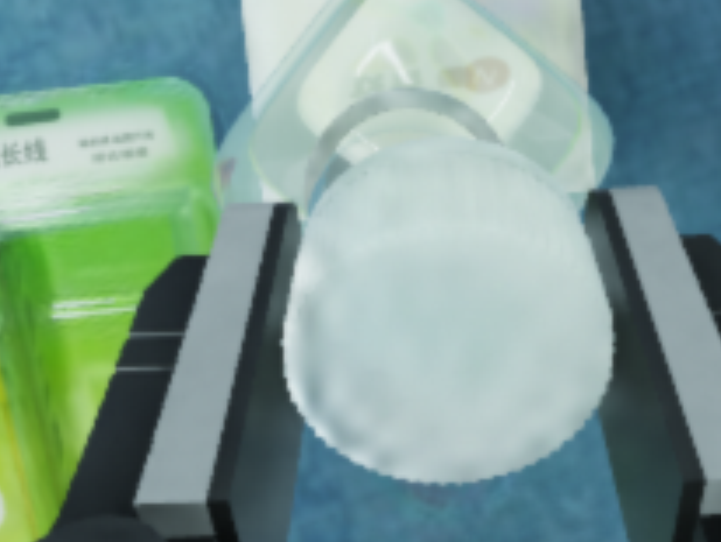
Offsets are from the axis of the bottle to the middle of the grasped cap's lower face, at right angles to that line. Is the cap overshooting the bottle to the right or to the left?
right
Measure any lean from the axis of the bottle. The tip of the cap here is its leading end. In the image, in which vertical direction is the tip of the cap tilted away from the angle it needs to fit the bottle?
Up
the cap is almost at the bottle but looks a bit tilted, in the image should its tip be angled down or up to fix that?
its tip should be angled down.
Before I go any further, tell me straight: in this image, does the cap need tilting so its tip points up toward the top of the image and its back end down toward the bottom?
No
